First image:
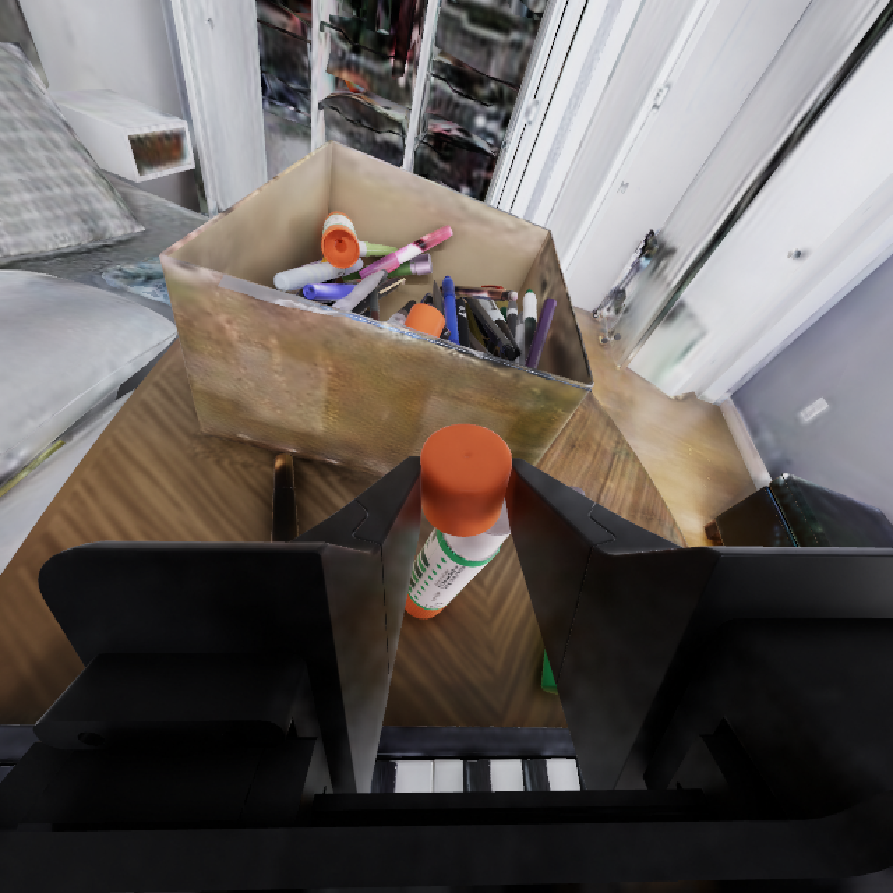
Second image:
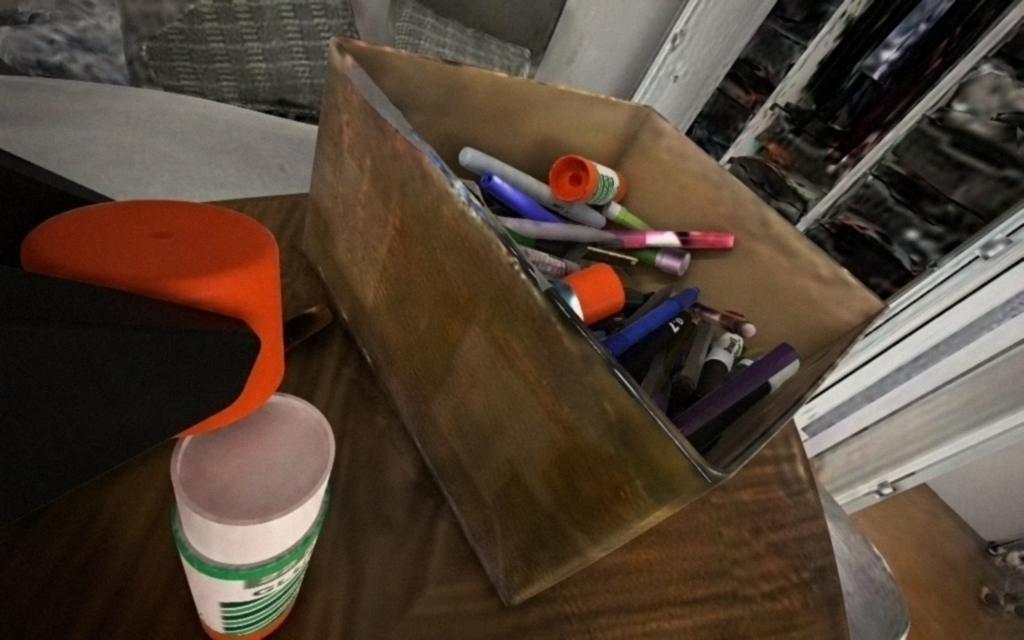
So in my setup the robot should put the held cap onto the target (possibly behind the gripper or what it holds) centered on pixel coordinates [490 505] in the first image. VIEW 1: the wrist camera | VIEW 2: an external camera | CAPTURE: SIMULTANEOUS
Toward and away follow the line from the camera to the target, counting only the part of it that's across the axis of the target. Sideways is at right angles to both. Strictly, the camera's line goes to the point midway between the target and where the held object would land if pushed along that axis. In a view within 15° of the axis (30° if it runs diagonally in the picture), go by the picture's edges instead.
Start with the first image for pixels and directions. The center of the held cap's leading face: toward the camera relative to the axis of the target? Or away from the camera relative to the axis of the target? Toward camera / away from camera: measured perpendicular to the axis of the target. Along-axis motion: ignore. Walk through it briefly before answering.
The first image: lower end at (461, 500), target at (490, 505)
The second image: lower end at (189, 374), target at (259, 451)
Let g be the gap along the axis, d the offset away from the first image's camera, and s the offset to the right in the first image
s ≈ -8.7 mm
In the first image it looks -4.5 mm out along the axis: 0.62 g + 0.78 d + 0.04 s = -4.5
In the second image it looks -9.9 mm across the axis (right is positive): 0.99 d - 0.13 s = -9.9
Solving: g = 7.3 mm, d = -11.1 mm
Answer: toward
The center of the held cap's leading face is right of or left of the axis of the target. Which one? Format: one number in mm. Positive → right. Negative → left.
-8.7
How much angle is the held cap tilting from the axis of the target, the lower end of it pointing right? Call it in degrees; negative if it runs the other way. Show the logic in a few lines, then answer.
Lower end at (461, 500)
20 mm back along its center line: (465, 461)
If it were straight, that would be at (484, 464)
The difference has a component of 17.2 px left
At about 3.57 px/mm, that's 17.2 / 3.57 = 4.8 mm
Its back end leans asin(4.8 / 20) = 14° that way, so its lower end points right
Answer: 14
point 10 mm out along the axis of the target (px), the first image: (502, 490)
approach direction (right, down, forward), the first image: [-0.29, 0.61, 0.73]
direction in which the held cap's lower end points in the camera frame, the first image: [-0.03, 0.67, 0.75]
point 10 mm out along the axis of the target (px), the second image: (261, 421)
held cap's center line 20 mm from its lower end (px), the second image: (168, 258)
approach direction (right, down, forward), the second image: [-0.40, 0.65, 0.65]
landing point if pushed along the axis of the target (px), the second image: (193, 399)
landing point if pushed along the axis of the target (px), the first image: (454, 511)
